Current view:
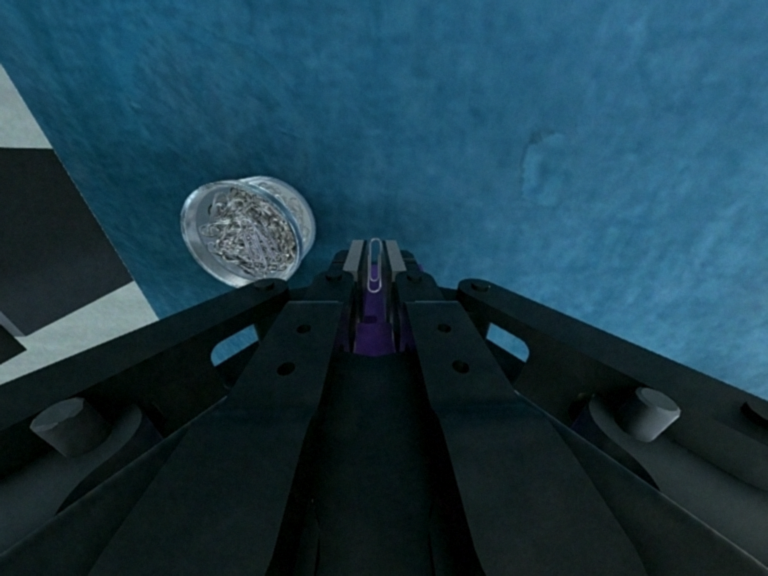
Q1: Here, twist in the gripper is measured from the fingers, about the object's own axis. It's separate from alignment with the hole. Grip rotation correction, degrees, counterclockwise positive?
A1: -15°
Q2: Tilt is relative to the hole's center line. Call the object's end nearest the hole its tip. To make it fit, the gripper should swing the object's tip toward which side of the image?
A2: Right
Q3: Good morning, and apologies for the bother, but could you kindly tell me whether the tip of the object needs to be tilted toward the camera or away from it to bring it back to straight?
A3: Away
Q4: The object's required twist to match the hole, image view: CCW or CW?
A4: CW
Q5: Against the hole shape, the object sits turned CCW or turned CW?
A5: CCW
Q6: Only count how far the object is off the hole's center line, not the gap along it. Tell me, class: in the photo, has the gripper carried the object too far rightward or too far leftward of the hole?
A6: It has carried it too far rightward.
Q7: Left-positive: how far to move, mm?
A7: 5.8 mm
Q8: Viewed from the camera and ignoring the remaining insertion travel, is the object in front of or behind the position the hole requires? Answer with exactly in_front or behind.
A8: behind
